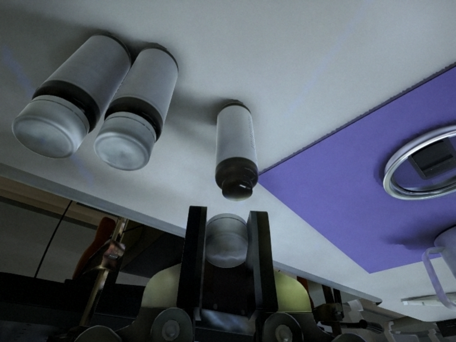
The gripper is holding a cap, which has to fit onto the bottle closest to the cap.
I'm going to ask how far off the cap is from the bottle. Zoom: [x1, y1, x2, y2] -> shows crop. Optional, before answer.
[170, 150, 310, 290]
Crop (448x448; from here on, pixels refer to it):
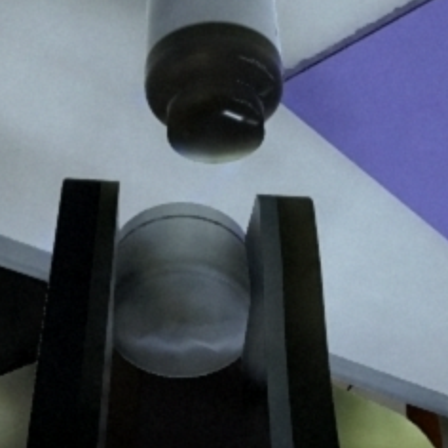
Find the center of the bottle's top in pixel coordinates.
(215, 135)
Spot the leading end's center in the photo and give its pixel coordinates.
(181, 258)
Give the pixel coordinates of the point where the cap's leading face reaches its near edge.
(178, 200)
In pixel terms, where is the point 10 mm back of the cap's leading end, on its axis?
(181, 306)
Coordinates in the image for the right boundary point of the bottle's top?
(265, 134)
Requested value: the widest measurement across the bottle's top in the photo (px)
98
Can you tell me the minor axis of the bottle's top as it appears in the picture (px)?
60
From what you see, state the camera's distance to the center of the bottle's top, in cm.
12.7 cm
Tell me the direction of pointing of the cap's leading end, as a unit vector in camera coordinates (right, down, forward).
[-0.01, -0.45, 0.89]
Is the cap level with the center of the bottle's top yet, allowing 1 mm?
no
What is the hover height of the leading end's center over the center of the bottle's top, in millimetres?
19.4
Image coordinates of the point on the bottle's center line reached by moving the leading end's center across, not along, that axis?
(220, 241)
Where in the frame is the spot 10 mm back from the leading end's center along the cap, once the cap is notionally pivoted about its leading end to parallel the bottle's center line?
(181, 322)
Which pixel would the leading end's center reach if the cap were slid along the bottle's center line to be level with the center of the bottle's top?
(181, 153)
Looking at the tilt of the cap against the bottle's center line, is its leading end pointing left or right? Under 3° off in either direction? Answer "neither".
neither
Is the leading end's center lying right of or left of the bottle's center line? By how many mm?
5.8 mm left
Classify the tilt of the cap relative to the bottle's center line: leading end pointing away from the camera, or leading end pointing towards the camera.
away
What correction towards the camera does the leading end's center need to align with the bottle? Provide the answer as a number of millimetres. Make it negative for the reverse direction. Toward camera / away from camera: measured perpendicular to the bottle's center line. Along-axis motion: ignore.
4.8
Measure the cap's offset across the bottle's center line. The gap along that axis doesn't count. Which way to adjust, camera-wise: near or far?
Near.
